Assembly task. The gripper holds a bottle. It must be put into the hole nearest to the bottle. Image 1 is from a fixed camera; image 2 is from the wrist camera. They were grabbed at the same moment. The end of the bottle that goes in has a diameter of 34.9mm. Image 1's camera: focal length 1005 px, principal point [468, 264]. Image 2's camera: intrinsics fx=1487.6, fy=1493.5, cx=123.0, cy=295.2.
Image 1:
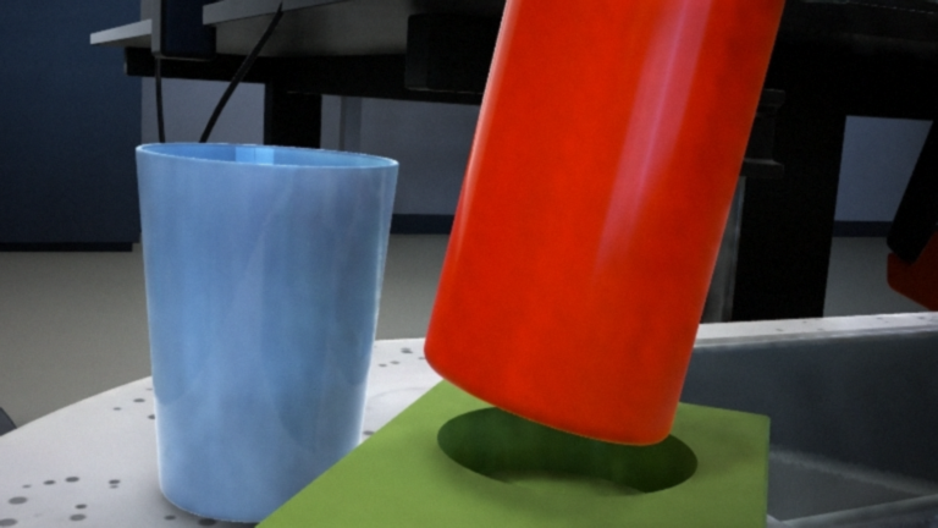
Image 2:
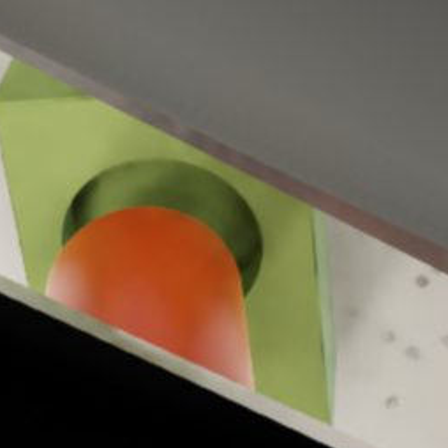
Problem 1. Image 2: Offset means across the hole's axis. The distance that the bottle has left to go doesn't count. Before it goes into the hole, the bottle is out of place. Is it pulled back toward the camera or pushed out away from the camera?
Pushed out
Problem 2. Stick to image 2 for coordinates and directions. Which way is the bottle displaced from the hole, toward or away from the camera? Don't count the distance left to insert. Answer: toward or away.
away
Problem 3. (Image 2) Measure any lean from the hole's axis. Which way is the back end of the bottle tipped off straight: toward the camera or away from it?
The back end is tipped toward the camera.
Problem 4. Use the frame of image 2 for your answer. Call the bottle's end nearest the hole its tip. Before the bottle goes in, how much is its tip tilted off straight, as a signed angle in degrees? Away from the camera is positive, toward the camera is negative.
+12°
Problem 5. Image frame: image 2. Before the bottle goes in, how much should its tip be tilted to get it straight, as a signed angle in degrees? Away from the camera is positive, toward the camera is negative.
-12°
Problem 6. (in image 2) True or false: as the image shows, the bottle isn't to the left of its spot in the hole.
False
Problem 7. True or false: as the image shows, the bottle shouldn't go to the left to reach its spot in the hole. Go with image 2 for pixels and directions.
True
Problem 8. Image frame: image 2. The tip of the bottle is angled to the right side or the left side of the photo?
It is angled to the left side.
